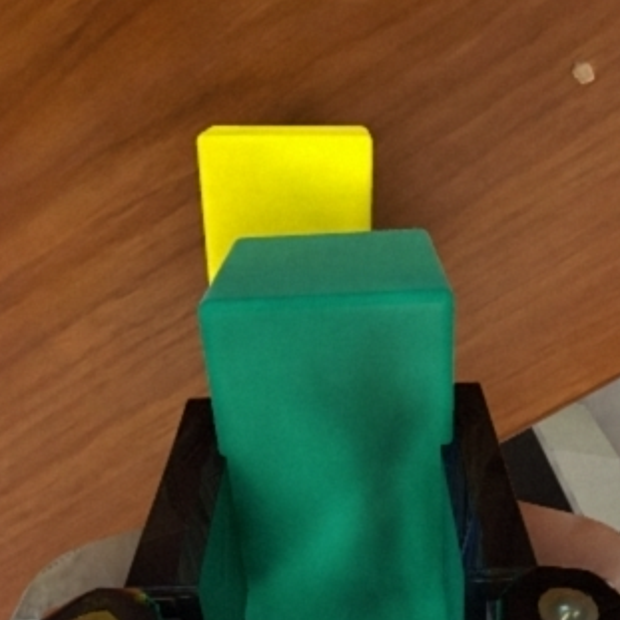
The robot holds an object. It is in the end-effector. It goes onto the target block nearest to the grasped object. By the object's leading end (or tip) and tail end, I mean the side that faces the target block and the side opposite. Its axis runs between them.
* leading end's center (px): (342, 410)
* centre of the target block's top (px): (292, 380)
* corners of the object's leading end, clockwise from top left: (233, 236), (428, 226), (430, 551), (273, 558)
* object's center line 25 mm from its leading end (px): (341, 499)
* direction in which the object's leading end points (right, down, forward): [-0.02, -0.42, 0.91]
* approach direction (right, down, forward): [-0.02, -0.43, 0.90]
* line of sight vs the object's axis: 28 degrees
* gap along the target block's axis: 19.0 mm
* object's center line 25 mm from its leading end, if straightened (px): (342, 499)
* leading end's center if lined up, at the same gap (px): (285, 429)
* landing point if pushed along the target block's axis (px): (342, 363)
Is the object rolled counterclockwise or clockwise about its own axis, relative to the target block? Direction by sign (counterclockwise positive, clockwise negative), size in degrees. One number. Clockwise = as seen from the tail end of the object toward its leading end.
3
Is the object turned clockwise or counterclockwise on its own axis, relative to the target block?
counterclockwise
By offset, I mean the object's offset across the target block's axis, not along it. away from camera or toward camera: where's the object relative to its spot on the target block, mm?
toward camera, 4.4 mm
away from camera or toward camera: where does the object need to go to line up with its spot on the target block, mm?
away from camera, 4.4 mm
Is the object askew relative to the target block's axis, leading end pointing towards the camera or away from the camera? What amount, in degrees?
0 degrees
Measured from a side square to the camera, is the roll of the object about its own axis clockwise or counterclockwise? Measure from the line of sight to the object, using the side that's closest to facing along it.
counterclockwise
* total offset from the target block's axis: 10.2 mm
